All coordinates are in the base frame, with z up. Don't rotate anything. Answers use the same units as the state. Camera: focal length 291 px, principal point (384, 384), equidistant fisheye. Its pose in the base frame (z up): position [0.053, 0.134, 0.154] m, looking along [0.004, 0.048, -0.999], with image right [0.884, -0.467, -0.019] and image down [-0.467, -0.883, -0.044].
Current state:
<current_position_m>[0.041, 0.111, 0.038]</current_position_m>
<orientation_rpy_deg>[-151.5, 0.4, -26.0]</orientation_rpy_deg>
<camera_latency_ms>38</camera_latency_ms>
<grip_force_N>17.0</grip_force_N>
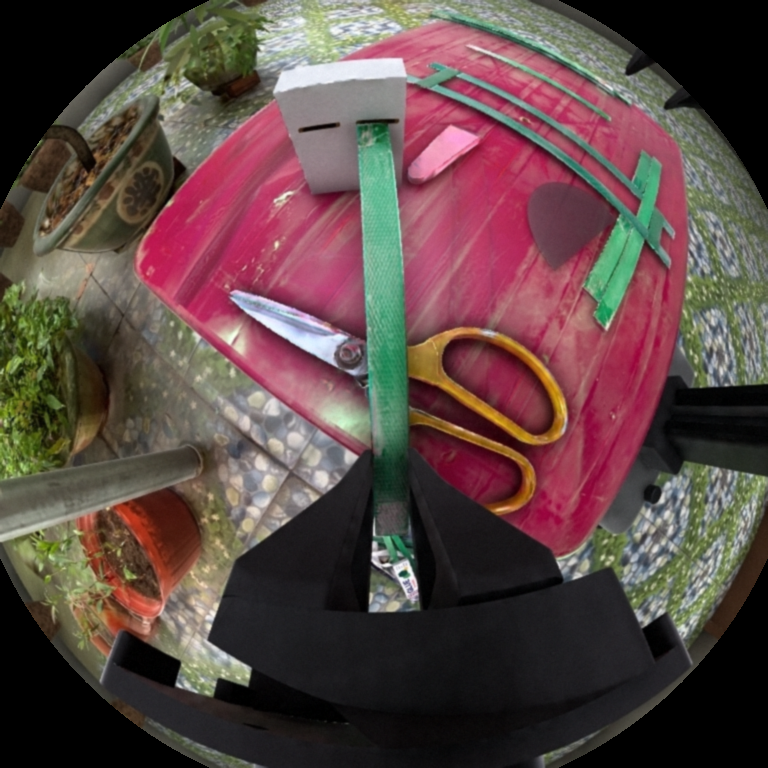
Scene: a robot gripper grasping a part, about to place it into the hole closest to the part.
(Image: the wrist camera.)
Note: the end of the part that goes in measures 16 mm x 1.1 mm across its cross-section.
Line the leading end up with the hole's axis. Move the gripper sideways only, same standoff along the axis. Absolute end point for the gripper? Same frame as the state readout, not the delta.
[0.043, 0.110, 0.038]
